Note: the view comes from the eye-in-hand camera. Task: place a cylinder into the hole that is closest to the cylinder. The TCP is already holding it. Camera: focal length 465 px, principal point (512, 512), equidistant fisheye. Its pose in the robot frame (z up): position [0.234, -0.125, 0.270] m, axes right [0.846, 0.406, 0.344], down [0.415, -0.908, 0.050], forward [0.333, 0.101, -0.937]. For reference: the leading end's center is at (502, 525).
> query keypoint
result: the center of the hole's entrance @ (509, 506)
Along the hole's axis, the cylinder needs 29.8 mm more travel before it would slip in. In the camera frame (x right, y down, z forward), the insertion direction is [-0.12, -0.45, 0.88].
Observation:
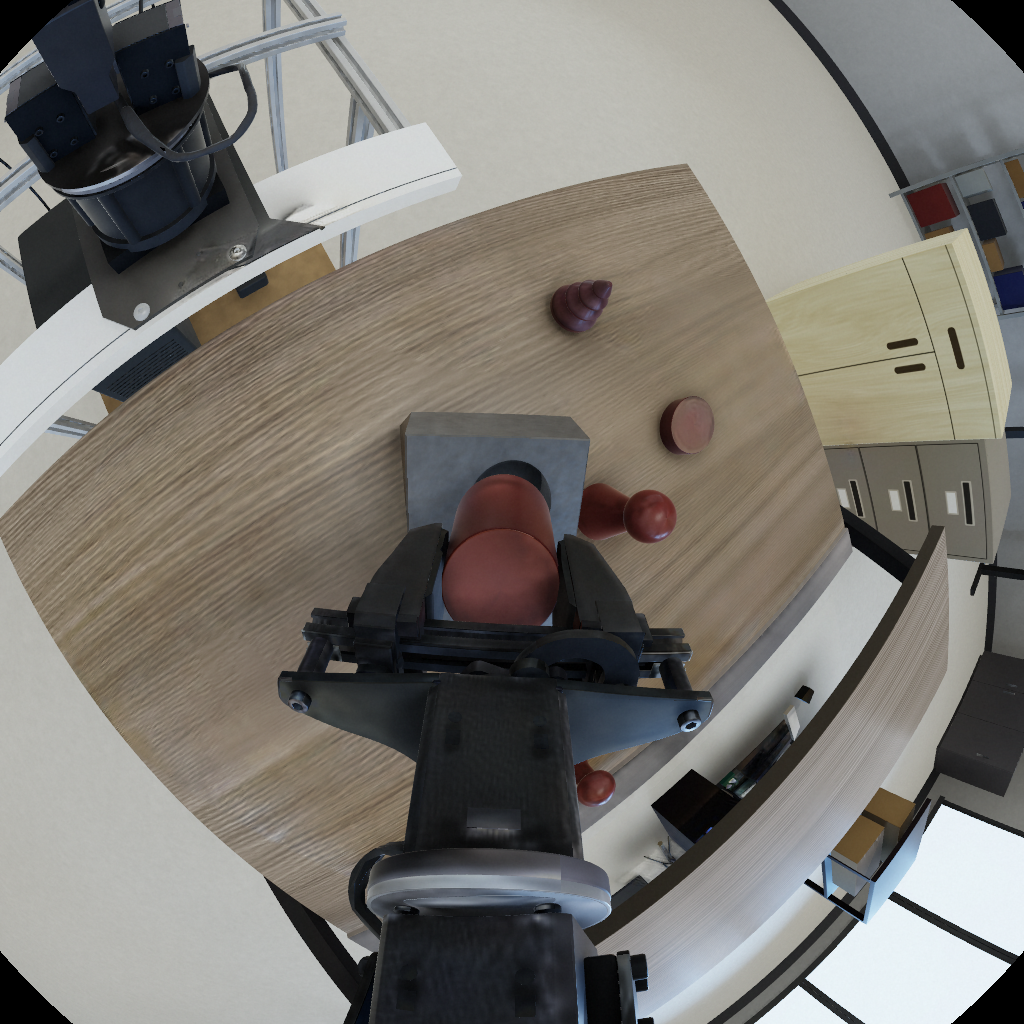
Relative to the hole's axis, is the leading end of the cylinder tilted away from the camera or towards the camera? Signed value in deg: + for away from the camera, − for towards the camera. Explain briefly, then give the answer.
If it were straight, the cylinder would be seen about 29° from end-on
It's seen about 28° from end-on
Its tail end leans 29 - 28 = 1° towards the camera, so its leading end points away from the camera
Answer: +1

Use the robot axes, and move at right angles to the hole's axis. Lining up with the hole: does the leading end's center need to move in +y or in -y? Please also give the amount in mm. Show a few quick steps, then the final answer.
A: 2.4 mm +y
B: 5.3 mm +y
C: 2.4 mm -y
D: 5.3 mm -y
Move right ≈ 4.8 mm, along [0.73, 0.61, 0.31]
Move away from the camera ≈ 8.2 mm, along [0.69, -0.65, -0.33]
y: 4.8 × 0.61 + 8.2 × -0.65 = -2.4 mm
Answer: C

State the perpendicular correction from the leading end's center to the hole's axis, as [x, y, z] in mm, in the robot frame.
[9.1, -2.4, -1.2]

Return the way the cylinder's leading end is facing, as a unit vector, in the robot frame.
[0.10, 0.49, -0.87]

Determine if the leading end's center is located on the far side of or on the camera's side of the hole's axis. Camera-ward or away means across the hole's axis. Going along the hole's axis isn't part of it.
camera's side

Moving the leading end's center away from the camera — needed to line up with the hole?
yes

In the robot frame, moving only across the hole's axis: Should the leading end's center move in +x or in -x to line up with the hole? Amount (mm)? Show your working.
Move right ≈ 4.8 mm, along [0.73, 0.61, 0.31]
Move away from the camera ≈ 8.2 mm, along [0.69, -0.65, -0.33]
x: 4.8 × 0.73 + 8.2 × 0.69 = 9.2 mm
Answer: 9.2 mm +x

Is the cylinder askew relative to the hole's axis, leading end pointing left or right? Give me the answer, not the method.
right
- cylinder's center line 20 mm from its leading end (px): (502, 553)
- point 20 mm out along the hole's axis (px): (516, 528)
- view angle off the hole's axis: 27 degrees
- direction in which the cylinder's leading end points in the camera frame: [-0.02, -0.44, 0.90]
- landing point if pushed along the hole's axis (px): (495, 492)
